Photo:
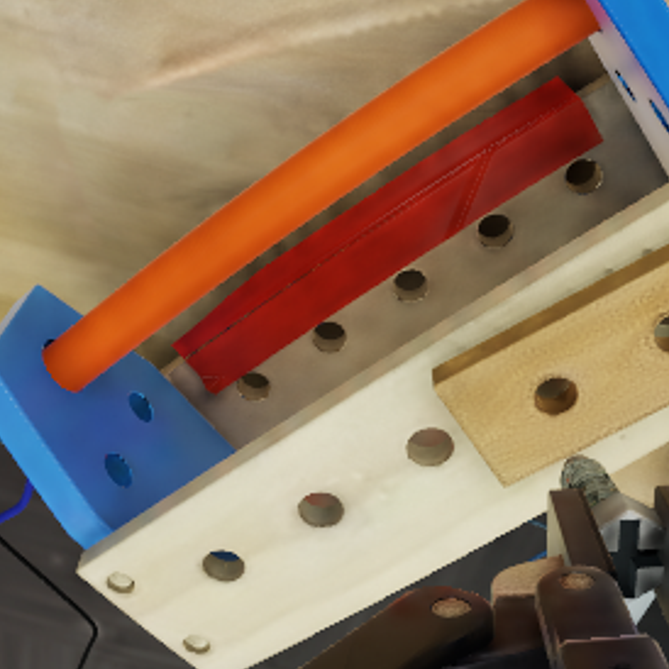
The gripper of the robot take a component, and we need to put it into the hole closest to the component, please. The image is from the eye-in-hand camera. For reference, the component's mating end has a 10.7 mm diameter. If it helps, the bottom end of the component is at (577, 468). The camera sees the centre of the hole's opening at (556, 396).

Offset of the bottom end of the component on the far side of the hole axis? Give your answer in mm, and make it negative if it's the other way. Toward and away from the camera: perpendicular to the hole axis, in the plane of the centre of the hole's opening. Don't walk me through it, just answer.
-2.9

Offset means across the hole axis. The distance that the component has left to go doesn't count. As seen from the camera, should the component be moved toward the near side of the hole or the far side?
far

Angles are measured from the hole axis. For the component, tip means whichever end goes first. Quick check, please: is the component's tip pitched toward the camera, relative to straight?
No

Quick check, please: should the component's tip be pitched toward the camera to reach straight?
Yes

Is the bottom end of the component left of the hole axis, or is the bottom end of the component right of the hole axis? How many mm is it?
left, 0.5 mm
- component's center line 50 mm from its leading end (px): (626, 557)
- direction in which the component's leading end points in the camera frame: [-0.08, -0.24, 0.97]
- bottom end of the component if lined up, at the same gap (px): (582, 476)
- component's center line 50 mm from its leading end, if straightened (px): (626, 622)
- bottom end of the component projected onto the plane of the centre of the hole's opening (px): (551, 389)
